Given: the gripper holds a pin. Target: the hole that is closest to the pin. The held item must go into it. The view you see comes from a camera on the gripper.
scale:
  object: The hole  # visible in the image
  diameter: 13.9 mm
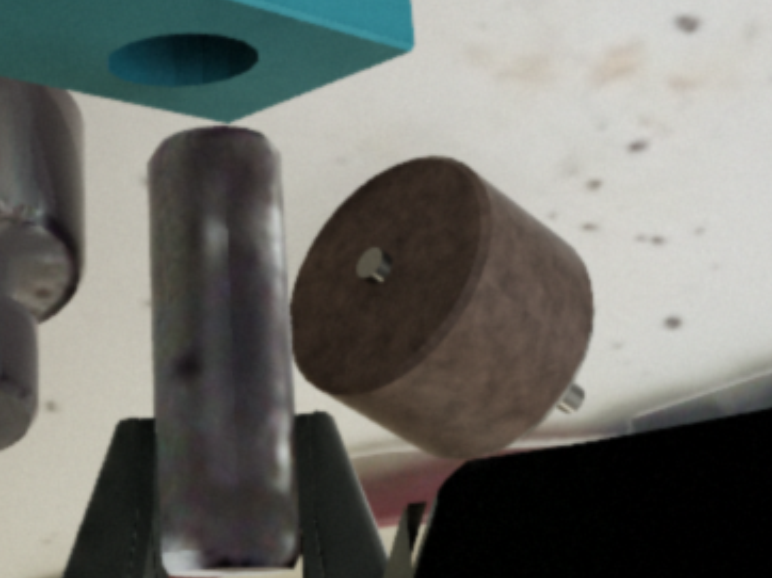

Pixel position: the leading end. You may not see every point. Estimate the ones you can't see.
[214, 147]
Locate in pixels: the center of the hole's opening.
[182, 61]
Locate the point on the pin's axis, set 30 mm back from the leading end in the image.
[228, 480]
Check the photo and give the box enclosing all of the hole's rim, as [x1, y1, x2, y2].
[106, 33, 258, 86]
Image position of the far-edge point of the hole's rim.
[184, 86]
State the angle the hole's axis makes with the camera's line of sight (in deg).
70°
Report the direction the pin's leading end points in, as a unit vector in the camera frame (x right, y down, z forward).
[-0.04, -0.95, 0.31]
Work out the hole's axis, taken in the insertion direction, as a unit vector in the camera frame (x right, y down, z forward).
[-0.05, -0.97, 0.22]
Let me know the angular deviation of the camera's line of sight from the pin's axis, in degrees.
69°
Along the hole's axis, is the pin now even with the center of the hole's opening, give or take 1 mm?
No
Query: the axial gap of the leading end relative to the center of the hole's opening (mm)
8.2 mm
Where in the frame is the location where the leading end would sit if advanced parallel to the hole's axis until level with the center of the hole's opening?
[209, 61]
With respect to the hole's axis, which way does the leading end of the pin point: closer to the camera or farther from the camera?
Farther
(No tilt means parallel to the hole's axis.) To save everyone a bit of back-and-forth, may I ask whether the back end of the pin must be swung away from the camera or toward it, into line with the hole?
Away
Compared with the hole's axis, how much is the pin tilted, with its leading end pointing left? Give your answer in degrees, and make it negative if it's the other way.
-1
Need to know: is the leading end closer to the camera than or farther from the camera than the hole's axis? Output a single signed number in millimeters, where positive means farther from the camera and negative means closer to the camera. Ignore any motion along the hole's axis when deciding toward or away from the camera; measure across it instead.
0.5
